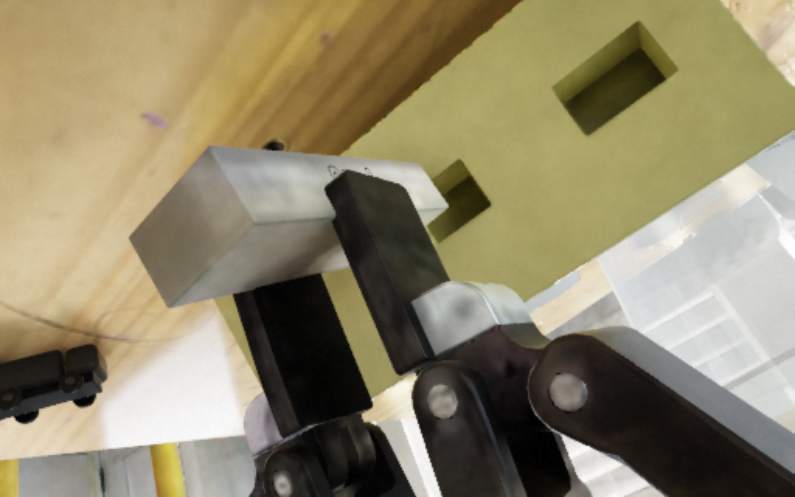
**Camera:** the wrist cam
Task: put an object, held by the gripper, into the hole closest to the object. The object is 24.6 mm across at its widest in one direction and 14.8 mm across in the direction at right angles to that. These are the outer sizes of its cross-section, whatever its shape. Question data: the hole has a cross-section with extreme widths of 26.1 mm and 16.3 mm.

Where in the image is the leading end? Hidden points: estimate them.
x=401, y=212

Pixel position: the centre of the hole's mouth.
x=439, y=208

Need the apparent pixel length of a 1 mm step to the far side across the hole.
3.3

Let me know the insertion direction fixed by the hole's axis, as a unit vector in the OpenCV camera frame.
[0.39, -0.03, 0.92]

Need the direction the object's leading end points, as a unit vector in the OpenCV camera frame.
[0.45, -0.09, 0.89]

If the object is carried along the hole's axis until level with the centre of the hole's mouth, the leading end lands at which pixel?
x=417, y=213

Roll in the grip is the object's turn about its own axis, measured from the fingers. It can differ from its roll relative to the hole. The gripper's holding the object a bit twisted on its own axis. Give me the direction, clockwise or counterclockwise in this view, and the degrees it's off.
Counterclockwise, 4.8°

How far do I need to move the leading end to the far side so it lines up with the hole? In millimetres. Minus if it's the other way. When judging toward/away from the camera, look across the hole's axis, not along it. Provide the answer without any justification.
-6

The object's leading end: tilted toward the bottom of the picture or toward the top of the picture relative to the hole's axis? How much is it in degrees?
Up, 4.0 degrees

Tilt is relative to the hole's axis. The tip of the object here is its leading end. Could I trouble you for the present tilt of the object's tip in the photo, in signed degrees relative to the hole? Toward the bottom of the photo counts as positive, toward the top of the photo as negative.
-4.0°

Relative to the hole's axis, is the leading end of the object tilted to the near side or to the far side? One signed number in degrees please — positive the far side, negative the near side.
-3.5

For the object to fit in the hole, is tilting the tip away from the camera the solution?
Yes
